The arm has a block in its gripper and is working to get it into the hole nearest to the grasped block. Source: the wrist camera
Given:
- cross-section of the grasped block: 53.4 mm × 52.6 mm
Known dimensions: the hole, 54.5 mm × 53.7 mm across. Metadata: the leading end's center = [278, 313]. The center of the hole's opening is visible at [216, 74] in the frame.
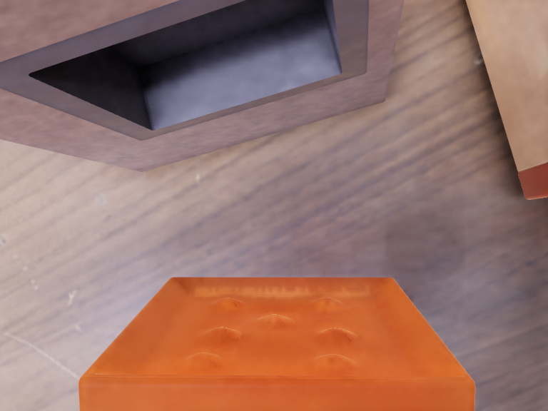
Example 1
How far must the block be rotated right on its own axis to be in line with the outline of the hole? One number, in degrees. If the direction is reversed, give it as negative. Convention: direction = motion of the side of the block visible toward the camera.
-7
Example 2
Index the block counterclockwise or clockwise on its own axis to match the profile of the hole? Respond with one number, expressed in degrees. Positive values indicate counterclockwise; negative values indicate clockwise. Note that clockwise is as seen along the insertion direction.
7
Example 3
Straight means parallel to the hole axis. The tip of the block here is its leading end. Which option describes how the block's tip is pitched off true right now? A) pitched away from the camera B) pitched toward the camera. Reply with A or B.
B
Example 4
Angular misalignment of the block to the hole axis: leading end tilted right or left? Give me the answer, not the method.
right
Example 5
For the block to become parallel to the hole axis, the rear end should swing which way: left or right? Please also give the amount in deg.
right, 13 degrees
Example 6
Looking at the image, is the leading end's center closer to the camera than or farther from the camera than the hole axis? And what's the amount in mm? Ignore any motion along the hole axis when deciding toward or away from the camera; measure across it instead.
closer, 13.1 mm
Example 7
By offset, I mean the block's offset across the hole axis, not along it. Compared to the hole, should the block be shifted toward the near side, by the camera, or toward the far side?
Toward the far side, 13.1 mm.
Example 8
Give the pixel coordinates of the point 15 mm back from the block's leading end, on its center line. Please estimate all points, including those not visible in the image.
[279, 390]
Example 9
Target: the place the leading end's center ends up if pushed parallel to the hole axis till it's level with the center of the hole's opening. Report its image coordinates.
[213, 49]
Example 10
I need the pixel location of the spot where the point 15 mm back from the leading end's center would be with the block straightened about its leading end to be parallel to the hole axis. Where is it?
[298, 393]
